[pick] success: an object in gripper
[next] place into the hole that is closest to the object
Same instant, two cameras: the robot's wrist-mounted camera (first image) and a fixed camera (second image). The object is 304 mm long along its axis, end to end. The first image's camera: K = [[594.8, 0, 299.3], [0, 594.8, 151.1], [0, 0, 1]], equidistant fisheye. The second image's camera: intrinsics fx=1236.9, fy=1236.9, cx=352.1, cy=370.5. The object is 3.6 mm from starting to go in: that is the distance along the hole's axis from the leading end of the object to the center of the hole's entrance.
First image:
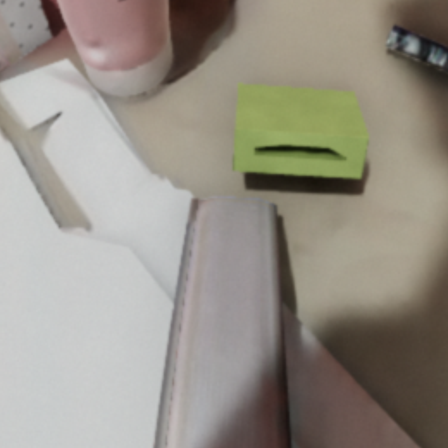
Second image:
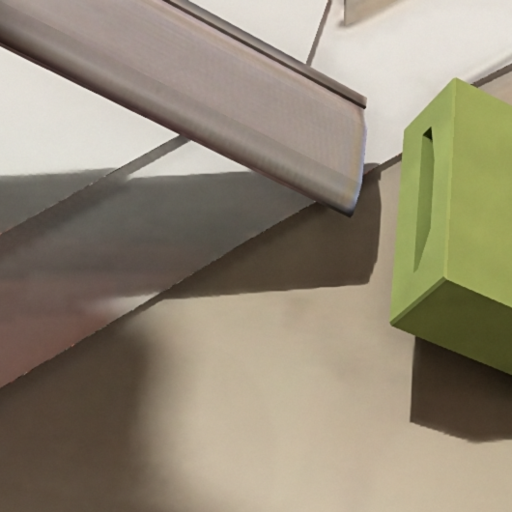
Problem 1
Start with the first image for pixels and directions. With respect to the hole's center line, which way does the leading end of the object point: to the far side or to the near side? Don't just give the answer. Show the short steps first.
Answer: If it were straight, the object would be seen about 35° from end-on
It's seen about 32° from end-on
Its rear end leans 35 - 32 = 3° to the near side, so its leading end points to the far side
So: Far side
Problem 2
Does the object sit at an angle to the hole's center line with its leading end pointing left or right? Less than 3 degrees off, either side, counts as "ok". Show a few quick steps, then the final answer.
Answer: Leading end at (234, 200)
50 mm back along its center line: (229, 292)
If it were straight, that would be at (229, 298)
The difference has a component of 0.6 px right
At about 3.41 px/mm, that's 0.6 / 3.41 = 0.2 mm
Its rear end leans asin(0.2 / 50) = 0° that way
So: ok
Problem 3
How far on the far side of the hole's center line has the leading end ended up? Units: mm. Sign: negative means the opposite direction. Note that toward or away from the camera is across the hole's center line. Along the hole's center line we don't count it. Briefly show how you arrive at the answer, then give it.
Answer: The first image: leading end at (234, 200), hole at (301, 152)
The second image: leading end at (361, 154), hole at (425, 194)
Let g be the gap along the axis, d the offset away from the first image's camera, and s the offset to the right in the first image
s ≈ -24.3 mm
In the first image it looks 14.5 mm out along the axis: 0.51 g + 0.85 d + 0.1 s = 14.5
In the second image it looks 15.2 mm out along the axis: 0.92 g + 0.25 d - 0.31 s = 15.2
Solving: g = 3.5 mm, d = 17.8 mm
So: +17.8
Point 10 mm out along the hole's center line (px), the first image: (303, 167)
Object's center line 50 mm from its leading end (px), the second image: (137, 38)
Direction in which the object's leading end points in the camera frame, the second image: [0.83, 0.35, 0.44]
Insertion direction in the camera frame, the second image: [0.86, 0.33, 0.40]
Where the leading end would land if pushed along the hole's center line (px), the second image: (376, 161)
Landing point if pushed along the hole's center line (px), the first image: (234, 195)
